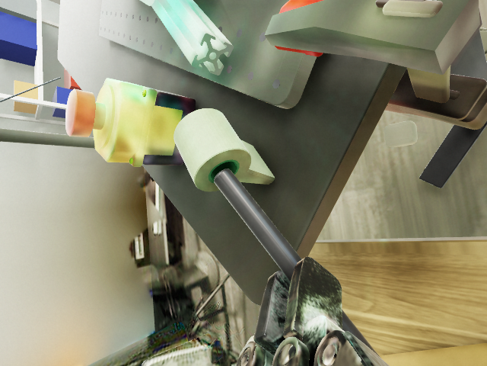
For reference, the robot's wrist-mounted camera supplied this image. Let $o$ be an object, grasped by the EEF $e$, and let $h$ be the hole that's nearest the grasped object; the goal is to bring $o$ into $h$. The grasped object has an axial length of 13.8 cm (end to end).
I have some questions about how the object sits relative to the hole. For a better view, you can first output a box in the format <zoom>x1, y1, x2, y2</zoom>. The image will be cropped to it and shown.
<zoom>180, 150, 280, 250</zoom>
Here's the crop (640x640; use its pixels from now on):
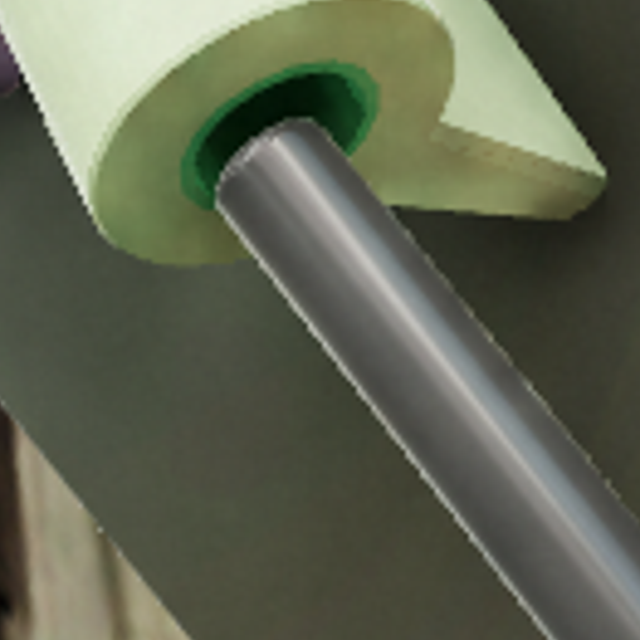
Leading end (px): [259, 153]
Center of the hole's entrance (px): [281, 139]
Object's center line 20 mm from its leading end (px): [403, 335]
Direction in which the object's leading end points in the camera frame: [-0.61, -0.75, 0.25]
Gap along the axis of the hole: 2.6 mm
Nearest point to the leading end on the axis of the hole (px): [294, 162]
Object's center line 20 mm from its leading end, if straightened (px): [363, 339]
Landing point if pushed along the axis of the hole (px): [247, 130]

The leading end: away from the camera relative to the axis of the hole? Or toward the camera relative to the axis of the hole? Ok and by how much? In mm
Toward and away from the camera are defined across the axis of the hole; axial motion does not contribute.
3.9 mm toward

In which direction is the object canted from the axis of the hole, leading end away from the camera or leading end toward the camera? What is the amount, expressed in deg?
13° toward

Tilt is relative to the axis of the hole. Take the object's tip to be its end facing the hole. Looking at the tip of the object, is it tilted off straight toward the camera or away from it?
Toward

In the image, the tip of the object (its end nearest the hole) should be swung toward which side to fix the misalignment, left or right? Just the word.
right
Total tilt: 16°
